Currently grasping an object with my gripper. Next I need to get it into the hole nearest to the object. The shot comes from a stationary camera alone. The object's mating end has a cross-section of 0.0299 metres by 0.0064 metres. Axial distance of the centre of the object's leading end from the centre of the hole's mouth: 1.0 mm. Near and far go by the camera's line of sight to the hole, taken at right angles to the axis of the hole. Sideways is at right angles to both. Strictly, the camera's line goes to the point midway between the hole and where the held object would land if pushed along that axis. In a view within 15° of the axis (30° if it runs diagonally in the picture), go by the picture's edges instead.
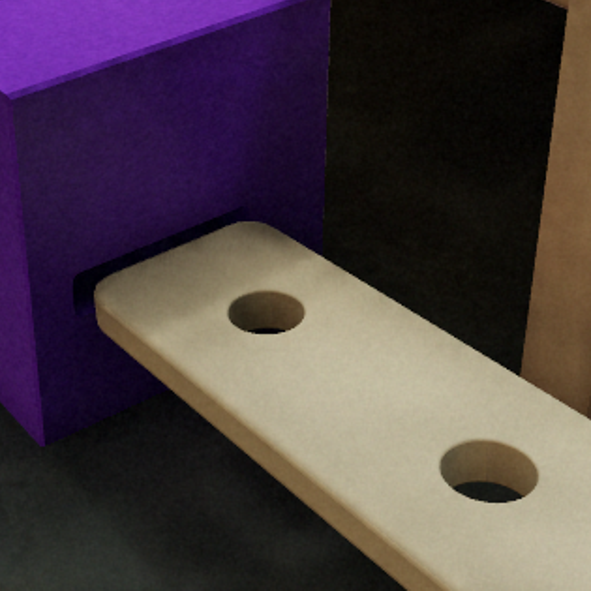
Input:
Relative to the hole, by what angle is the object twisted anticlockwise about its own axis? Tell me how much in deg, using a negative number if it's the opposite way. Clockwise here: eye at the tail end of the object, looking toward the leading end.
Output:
1
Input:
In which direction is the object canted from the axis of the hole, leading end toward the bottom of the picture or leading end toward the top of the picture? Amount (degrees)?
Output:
Down, 2°
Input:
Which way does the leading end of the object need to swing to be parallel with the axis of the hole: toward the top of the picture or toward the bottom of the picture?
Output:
Up
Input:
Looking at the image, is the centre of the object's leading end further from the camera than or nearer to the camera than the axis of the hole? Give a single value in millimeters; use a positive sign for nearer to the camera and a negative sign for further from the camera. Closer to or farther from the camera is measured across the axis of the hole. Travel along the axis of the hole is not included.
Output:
-0.2
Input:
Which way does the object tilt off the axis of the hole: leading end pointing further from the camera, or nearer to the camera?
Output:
Further
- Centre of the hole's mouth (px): (164, 260)
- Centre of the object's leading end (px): (168, 264)
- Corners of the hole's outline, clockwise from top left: (71, 275), (250, 203), (250, 246), (75, 319)
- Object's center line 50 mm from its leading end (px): (424, 448)
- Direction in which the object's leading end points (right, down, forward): [-0.48, -0.34, 0.81]
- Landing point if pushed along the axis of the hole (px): (164, 261)
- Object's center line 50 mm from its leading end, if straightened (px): (424, 464)
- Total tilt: 3°
